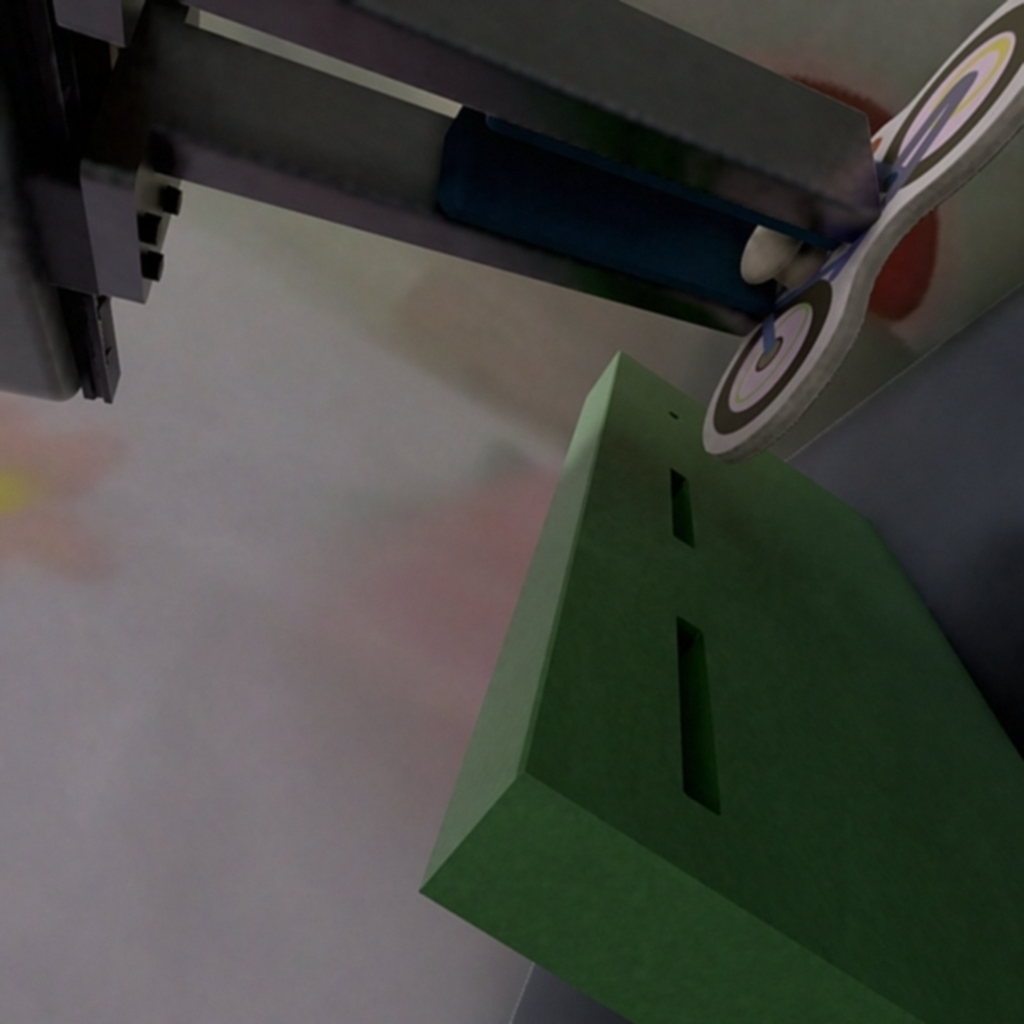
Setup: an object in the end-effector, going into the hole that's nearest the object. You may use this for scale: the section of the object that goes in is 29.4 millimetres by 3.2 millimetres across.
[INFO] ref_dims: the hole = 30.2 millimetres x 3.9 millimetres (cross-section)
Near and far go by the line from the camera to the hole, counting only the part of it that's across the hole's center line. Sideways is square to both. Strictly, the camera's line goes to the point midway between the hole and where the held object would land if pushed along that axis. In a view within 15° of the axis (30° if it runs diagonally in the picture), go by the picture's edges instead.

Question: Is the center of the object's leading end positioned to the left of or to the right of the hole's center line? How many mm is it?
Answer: Left, 1.4 mm
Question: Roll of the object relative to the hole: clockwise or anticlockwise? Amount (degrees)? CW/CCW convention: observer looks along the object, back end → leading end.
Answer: Anticlockwise, 6°
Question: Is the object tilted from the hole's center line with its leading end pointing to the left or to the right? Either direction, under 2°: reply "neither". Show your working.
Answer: Leading end at [711, 452]
50 mm back along its center line: [950, 143]
If it were straight, that would be at [957, 146]
The difference has a component of 7.6 px to the left
At about 7.96 px/mm, that's 7.6 / 7.96 = 1.0 mm
Its back end leans asin(1.0 / 50) = 1° that way, so its leading end points to the right
So: neither
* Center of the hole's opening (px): [681, 504]
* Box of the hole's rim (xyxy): [670, 467, 695, 550]
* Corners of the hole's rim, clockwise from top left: [670, 467], [688, 479], [695, 550], [673, 535]
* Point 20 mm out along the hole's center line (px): [762, 404]
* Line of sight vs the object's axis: 79°
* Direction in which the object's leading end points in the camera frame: [-0.51, 0.76, 0.39]
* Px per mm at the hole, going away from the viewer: 1.7
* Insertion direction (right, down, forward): [-0.52, 0.75, 0.40]
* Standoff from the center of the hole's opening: 10.3 mm
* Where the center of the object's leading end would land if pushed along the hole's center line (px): [670, 503]
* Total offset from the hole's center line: 3.5 mm
